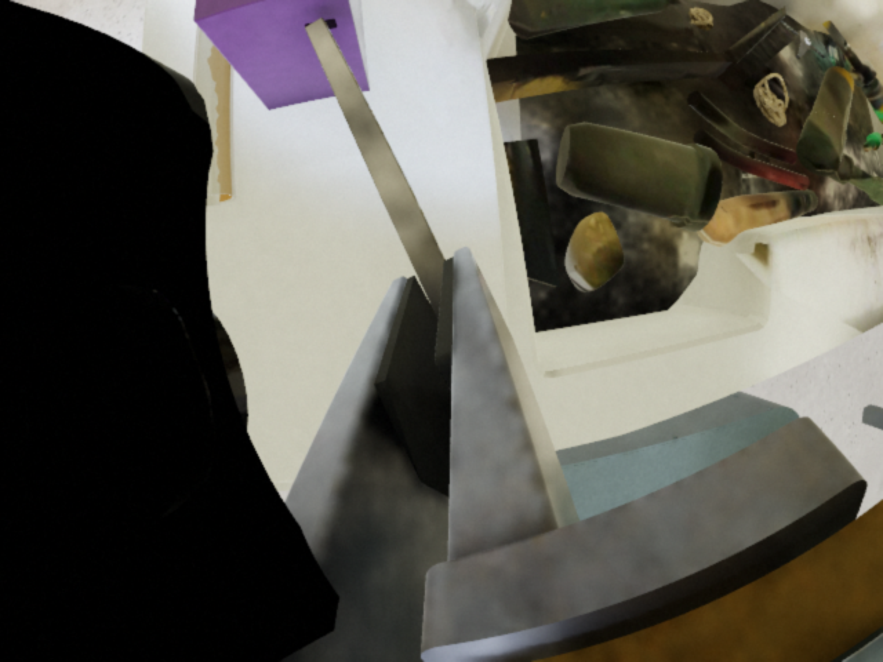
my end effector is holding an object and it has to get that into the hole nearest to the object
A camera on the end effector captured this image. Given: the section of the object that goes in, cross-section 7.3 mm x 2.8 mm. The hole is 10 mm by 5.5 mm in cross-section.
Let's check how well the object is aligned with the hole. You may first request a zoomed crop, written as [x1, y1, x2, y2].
[240, 0, 380, 140]
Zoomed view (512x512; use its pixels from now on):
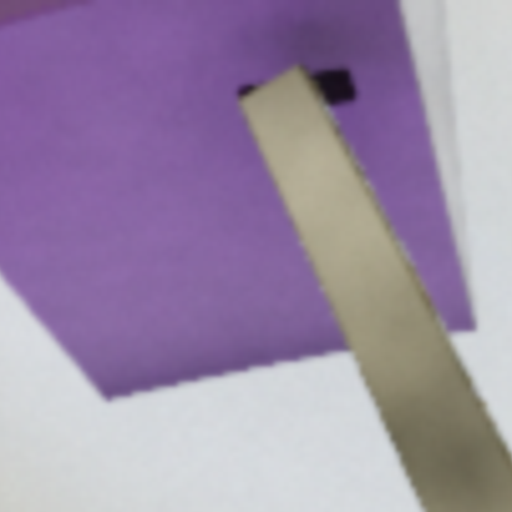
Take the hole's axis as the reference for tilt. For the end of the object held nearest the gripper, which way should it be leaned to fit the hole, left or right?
left
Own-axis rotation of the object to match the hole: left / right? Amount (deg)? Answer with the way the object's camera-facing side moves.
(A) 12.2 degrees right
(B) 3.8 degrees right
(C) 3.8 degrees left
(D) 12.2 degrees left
A
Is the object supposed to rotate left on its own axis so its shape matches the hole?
no
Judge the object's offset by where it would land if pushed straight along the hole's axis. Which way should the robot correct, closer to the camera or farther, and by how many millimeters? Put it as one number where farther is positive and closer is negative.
+9.2 mm
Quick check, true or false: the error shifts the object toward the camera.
True
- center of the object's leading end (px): [274, 87]
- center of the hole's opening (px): [297, 94]
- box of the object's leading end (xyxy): [234, 61, 313, 113]
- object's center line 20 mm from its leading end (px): [359, 262]
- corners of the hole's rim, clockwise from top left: [234, 89], [348, 66], [358, 100], [247, 121]
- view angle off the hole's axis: 53.6 degrees
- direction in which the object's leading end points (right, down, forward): [-0.42, -0.90, -0.11]
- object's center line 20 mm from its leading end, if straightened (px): [283, 285]
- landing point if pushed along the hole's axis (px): [272, 36]
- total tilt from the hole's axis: 17.2 degrees
